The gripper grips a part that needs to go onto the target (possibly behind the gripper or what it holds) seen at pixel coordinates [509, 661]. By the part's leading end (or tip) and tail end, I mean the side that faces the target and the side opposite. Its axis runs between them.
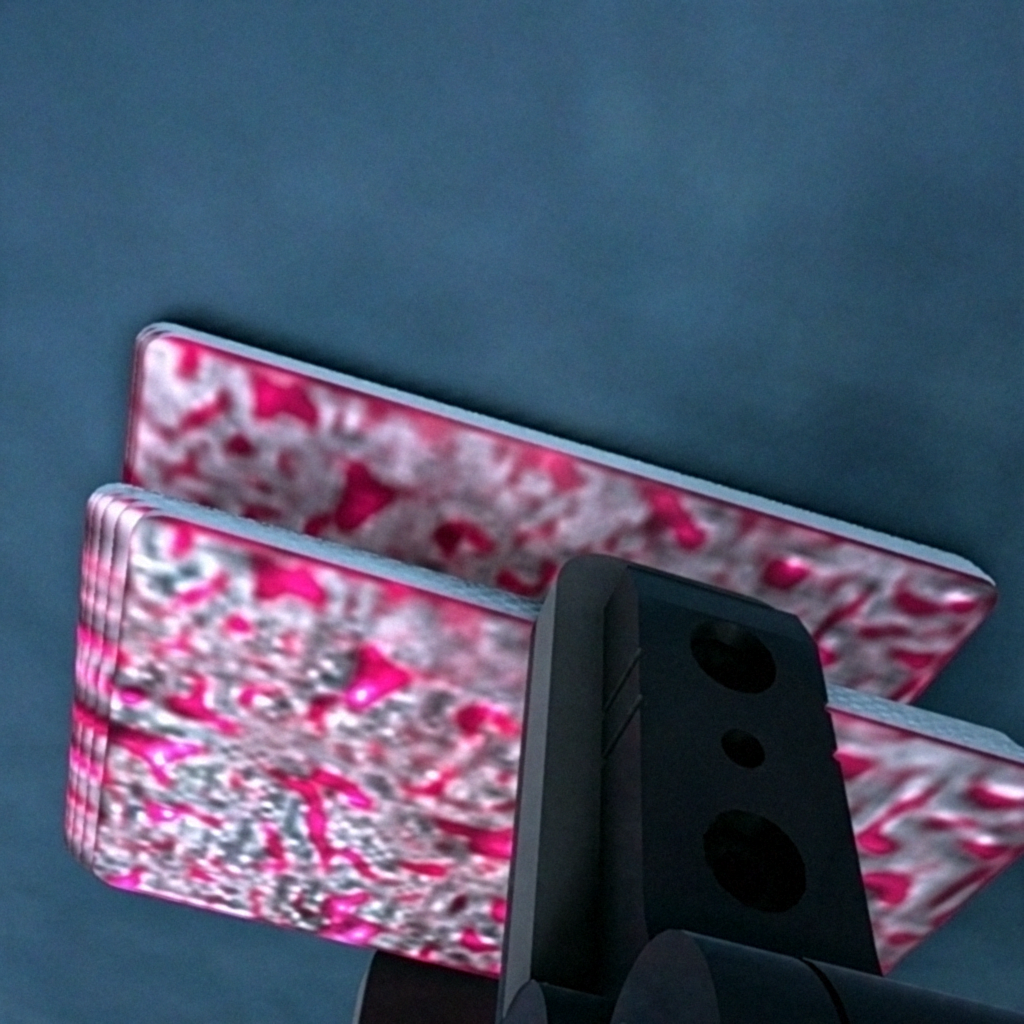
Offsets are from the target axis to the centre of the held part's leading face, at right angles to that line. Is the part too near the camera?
No
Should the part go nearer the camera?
Yes
